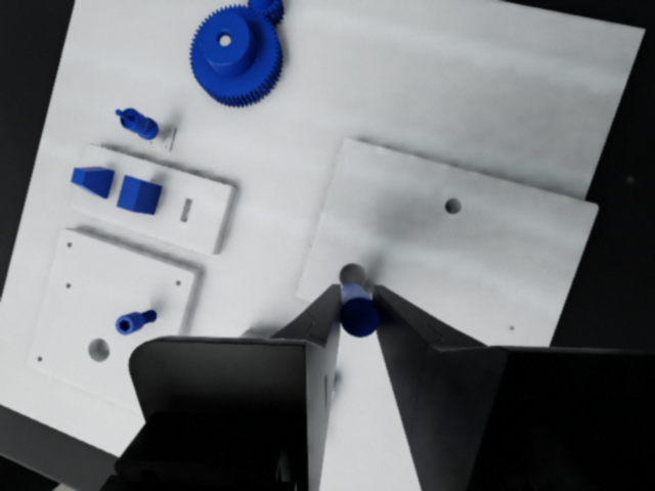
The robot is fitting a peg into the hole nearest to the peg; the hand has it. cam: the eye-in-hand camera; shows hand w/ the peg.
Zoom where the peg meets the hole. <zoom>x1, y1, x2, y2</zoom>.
<zoom>320, 250, 430, 360</zoom>
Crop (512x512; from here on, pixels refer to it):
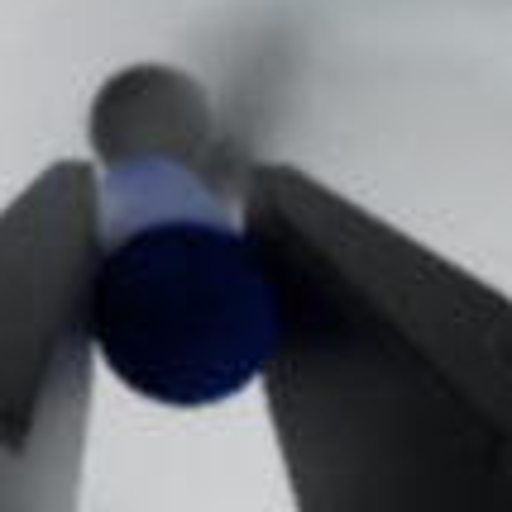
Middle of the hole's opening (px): (152, 126)
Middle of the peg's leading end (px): (148, 215)
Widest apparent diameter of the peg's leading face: 123 px
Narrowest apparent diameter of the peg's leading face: 121 px
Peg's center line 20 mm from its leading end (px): (159, 246)
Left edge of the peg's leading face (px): (87, 215)
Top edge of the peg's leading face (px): (148, 154)
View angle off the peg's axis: 10°
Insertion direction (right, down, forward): [0.10, -0.01, 0.99]
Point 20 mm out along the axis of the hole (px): (153, 152)
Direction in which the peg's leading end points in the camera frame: [0.04, 0.05, 1.00]
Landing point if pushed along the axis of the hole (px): (148, 213)
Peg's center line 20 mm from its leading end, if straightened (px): (149, 257)
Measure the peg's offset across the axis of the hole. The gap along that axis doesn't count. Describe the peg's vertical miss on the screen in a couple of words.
Too far down
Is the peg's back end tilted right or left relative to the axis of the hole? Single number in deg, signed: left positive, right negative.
-3
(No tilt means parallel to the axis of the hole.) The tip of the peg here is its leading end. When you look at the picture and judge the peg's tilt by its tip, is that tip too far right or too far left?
The tip is too far left.
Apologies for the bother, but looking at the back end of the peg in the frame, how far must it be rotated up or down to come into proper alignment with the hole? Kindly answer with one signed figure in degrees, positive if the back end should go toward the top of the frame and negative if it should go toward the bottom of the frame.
-4°
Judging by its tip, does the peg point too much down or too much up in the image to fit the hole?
down
